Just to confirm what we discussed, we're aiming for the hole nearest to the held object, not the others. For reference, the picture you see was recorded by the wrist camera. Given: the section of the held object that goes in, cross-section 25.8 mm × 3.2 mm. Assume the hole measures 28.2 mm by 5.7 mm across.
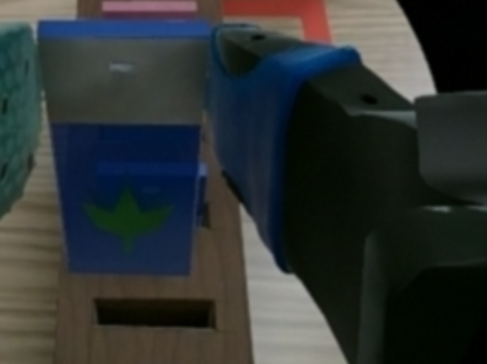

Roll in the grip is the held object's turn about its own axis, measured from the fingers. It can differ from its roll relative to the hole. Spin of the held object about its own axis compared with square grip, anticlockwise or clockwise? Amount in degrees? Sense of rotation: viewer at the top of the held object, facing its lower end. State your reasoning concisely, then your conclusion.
Across its lower end, its midline runs from (68, 266) to (190, 269)
Square in the fingers, that would run from (68, 267) to (190, 268)
So it's rolled about 1° clockwise
So: Clockwise, 1°
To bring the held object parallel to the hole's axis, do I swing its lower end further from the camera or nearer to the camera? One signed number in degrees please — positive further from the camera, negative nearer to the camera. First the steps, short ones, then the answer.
If it were straight, the held object would be seen about 20° from end-on
It's seen about 26° from end-on
Its top leans 26 - 20 = 6° further from the camera, so its lower end points nearer to the camera
So: 6
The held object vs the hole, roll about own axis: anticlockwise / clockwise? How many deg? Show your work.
Across its lower end, its midline runs from (68, 266) to (190, 269)
Matched to the hole, that would run from (68, 266) to (190, 269)
So it's rolled about 0°
So: 0°
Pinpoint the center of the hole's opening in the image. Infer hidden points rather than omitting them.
(152, 313)
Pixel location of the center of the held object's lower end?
(129, 267)
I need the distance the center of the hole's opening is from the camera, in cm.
21.4 cm
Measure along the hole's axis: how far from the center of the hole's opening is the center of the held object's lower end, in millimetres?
30.3 mm
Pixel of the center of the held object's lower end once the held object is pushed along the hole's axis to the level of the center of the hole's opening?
(131, 315)
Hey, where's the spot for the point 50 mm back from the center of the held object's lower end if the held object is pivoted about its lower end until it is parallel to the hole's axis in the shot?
(122, 156)
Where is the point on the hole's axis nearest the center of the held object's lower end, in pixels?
(152, 266)
